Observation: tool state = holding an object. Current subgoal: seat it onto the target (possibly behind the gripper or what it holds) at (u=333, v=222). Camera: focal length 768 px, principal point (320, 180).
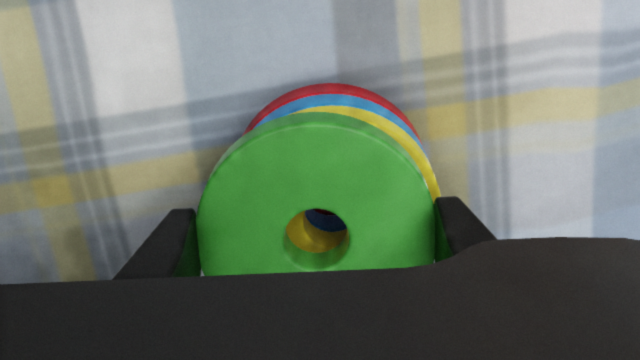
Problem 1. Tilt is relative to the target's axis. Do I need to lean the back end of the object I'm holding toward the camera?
No.

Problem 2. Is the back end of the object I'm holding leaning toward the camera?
Yes.

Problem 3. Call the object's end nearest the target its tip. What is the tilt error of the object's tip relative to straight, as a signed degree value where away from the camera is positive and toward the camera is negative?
+3°

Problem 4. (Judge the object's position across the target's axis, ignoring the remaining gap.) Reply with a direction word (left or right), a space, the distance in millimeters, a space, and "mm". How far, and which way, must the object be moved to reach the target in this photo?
right 3 mm

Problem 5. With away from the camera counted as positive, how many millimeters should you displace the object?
3 mm

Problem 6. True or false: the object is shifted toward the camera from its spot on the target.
True
